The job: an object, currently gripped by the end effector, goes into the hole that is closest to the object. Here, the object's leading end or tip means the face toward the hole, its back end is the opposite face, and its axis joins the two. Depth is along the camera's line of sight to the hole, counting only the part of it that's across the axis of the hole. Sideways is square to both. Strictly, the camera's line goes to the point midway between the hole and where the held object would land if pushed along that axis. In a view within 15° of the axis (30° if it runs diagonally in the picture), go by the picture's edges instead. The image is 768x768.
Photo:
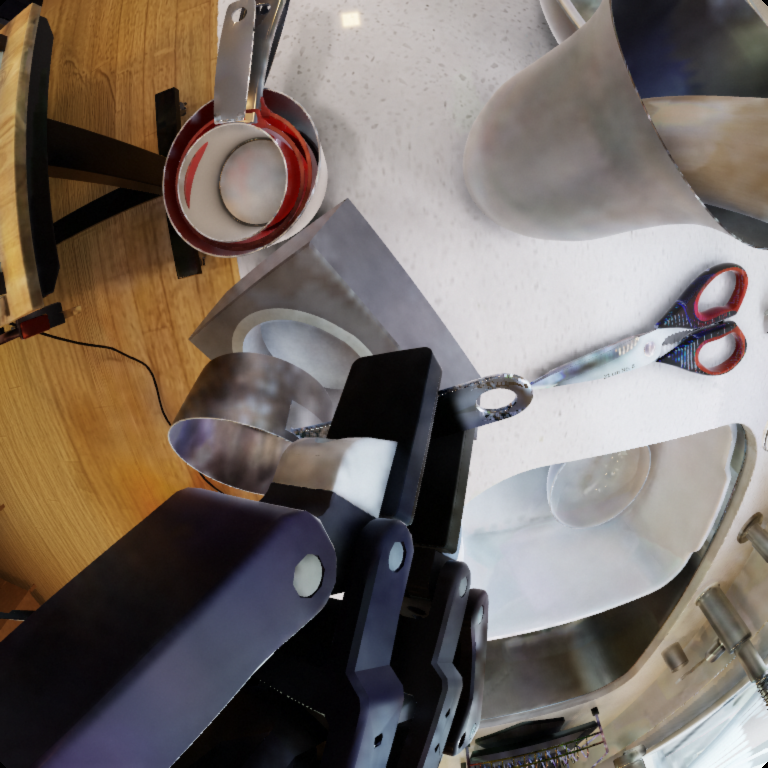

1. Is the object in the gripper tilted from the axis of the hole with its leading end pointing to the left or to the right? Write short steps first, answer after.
Leading end at (265, 398)
20 mm back along its center line: (251, 445)
If it were straight, that would be at (242, 442)
The difference has a component of 9.1 px to the right
At about 2.91 px/mm, that's 9.1 / 2.91 = 3.1 mm
Its back end leans asin(3.1 / 20) = 9° that way, so its leading end points to the left
So: left
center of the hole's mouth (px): (305, 374)
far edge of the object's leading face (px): (253, 427)
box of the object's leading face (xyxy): [201, 350, 333, 434]
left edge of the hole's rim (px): (243, 341)
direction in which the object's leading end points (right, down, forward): [0.07, -0.78, 0.62]
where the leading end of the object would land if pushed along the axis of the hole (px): (283, 364)
